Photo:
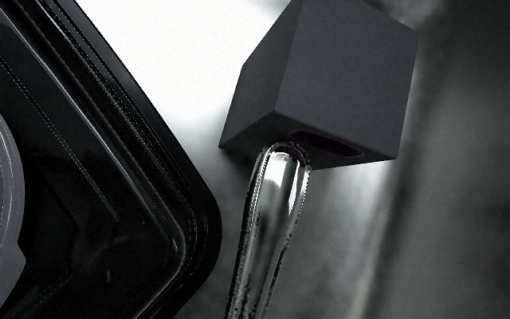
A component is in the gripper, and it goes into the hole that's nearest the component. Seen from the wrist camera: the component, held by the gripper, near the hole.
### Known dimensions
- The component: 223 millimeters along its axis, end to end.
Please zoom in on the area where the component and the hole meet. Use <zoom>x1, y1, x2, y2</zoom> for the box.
<zoom>140, 29, 430, 319</zoom>
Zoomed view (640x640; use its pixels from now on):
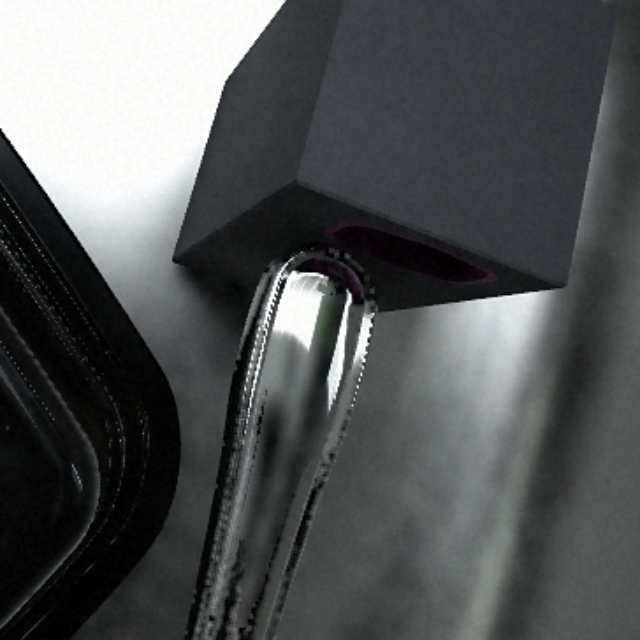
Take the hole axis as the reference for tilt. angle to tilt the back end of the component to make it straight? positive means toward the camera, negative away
-4°
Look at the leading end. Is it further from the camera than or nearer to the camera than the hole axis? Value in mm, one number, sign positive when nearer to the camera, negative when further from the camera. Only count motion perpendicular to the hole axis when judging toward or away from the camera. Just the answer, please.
-4.9
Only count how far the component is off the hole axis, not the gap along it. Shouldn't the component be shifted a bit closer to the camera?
Yes
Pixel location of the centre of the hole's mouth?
(409, 255)
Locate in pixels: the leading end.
(331, 248)
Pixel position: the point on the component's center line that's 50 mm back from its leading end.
(249, 561)
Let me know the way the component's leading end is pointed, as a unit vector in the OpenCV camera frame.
[0.27, -0.93, 0.25]
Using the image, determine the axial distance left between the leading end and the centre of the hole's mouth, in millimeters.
0.3 mm
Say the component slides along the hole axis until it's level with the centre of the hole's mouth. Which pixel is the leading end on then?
(332, 246)
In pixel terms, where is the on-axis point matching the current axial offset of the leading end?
(409, 257)
